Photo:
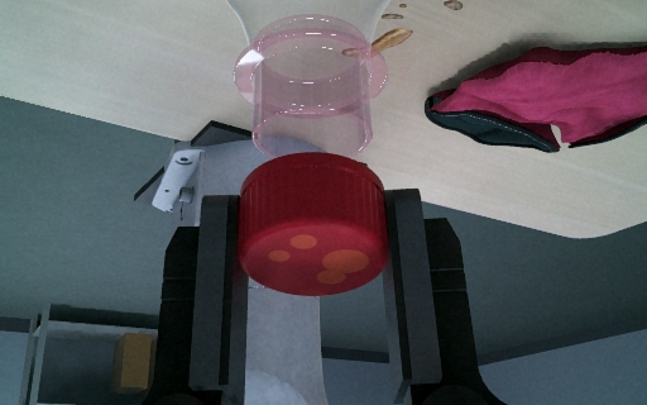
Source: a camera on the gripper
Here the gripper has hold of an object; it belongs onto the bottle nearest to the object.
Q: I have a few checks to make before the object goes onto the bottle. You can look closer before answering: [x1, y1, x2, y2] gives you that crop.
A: [220, 80, 460, 320]
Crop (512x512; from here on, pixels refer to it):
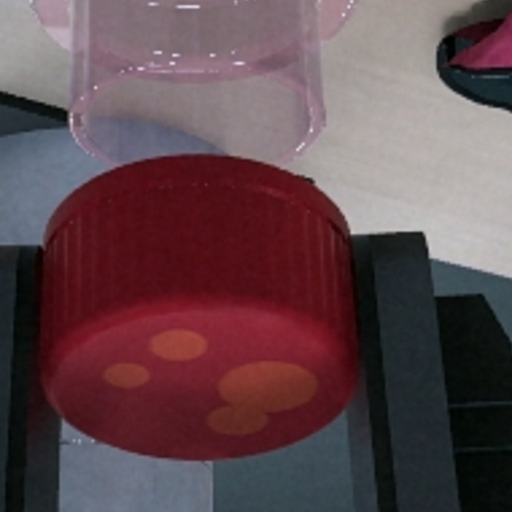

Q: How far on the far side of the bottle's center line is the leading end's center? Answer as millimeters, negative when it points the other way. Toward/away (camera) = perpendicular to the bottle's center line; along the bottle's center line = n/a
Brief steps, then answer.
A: Leading end at [197, 249], bottle at [197, 127]
Gap along the axis ≈ 11.4 mm
Pushed straight on, it lands at [197, 143]
Its miss has a component of 15.5 px farther from the camera
Scale that way ≈ 4.73 px/mm
Offset = 15.5 / 4.73 = 3.3 mm
Answer: 3.3

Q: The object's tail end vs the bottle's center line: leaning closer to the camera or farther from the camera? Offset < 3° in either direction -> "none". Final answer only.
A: closer
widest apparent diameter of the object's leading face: 308 px
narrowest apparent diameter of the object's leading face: 179 px
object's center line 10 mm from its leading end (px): [198, 338]
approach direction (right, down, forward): [-0.01, -0.92, 0.38]
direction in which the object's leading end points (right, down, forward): [-0.01, -0.82, 0.57]
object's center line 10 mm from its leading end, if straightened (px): [198, 348]
